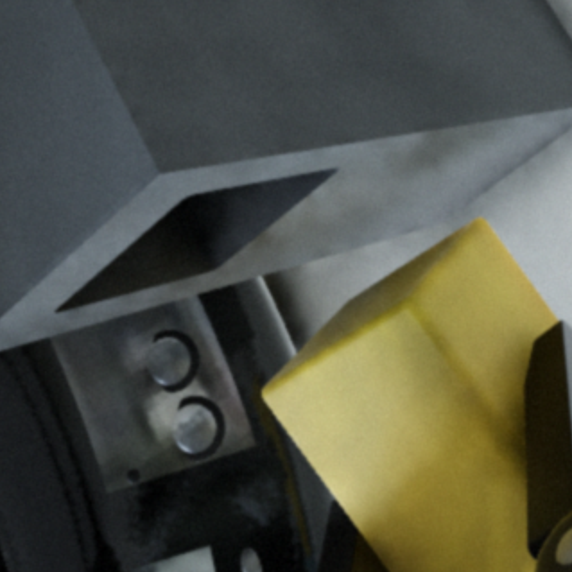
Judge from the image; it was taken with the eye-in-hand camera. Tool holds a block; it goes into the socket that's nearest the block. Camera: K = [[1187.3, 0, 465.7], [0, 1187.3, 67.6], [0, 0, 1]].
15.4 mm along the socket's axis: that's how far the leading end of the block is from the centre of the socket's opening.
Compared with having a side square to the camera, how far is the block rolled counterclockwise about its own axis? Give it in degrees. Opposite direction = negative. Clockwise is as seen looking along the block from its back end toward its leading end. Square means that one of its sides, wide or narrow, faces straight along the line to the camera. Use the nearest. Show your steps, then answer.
Across its leading end, its midline runs from (304, 343) to (449, 250)
Square to the camera, that would run from (289, 362) to (456, 236)
So it's rolled about 35° counterclockwise
Final answer: 35
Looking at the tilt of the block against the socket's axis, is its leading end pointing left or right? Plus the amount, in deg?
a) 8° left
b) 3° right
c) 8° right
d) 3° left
a
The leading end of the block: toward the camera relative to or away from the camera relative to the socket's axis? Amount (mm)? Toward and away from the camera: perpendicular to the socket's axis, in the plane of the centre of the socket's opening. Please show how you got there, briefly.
Leading end at (374, 298), socket at (202, 237)
Gap along the axis ≈ 15.4 mm
Pushed straight in, it lands at (318, 196)
Its miss has a component of 18.7 px away from the camera
Scale that way ≈ 1.88 px/mm
Offset = 18.7 / 1.88 = 9.9 mm
Final answer: 9.9 mm away
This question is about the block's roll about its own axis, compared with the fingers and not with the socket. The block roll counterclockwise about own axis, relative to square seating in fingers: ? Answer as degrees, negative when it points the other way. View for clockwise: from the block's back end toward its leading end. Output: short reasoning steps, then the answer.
Across its leading end, its midline runs from (304, 343) to (449, 250)
Square in the fingers, that would run from (296, 352) to (455, 243)
So it's rolled about 12° counterclockwise
Final answer: 12
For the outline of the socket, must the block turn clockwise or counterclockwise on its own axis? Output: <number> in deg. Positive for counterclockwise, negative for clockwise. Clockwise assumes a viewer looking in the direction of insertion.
3
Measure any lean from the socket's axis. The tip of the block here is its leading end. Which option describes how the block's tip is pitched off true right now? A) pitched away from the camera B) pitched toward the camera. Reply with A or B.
B
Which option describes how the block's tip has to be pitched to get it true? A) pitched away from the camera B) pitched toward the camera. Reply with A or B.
A
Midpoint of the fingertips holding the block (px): (501, 467)
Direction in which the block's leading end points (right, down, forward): [-0.59, -0.81, -0.01]
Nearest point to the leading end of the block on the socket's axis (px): (260, 350)
